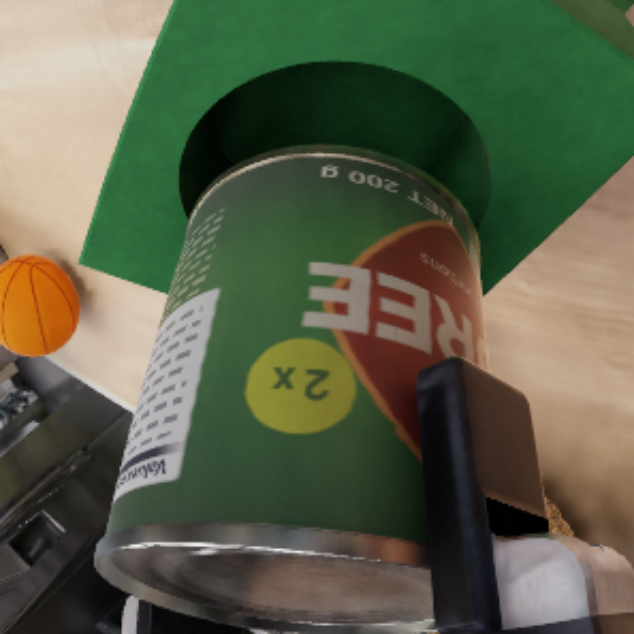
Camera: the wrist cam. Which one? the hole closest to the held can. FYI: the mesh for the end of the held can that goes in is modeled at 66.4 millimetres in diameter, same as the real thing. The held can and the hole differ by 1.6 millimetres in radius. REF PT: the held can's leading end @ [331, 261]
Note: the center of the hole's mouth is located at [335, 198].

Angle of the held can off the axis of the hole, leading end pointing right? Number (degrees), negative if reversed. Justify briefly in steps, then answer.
Leading end at [331, 261]
50 mm back along its center line: [312, 468]
If it were straight, that would be at [333, 470]
The difference has a component of 20.3 px left
At about 5.6 px/mm, that's 20.3 / 5.6 = 3.6 mm
Its rear end leans asin(3.6 / 50) = 4° that way, so its leading end points right
Answer: +4
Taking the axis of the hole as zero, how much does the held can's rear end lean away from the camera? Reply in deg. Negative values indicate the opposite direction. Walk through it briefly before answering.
Leading end at [331, 261]
50 mm back along its center line: [312, 468]
If it were straight, that would be at [333, 470]
The difference has a component of 1.7 px toward the camera
At about 2.12 px/mm, that's 1.7 / 2.12 = 0.8 mm
Its rear end leans asin(0.8 / 50) = 1° that way, so its leading end points away from the camera
Answer: -1
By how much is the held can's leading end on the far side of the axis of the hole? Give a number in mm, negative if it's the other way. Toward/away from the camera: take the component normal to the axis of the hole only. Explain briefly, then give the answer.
Leading end at [331, 261], hole at [335, 198]
Gap along the axis ≈ 7.8 mm
Pushed straight in, it lands at [331, 236]
Its miss has a component of 38.2 px away from the camera
Scale that way ≈ 3.14 px/mm
Offset = 38.2 / 3.14 = 12.2 mm
Answer: +12.2
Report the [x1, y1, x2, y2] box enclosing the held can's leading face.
[187, 143, 479, 345]
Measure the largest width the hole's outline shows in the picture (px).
313
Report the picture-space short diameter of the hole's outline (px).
234
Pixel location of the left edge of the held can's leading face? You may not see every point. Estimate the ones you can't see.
[189, 253]
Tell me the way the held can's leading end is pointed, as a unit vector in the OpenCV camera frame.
[0.02, -0.71, 0.70]
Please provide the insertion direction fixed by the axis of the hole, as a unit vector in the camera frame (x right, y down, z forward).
[-0.06, -0.73, 0.69]
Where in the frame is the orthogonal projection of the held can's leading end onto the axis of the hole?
[335, 223]
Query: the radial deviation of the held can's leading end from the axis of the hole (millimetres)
12.2
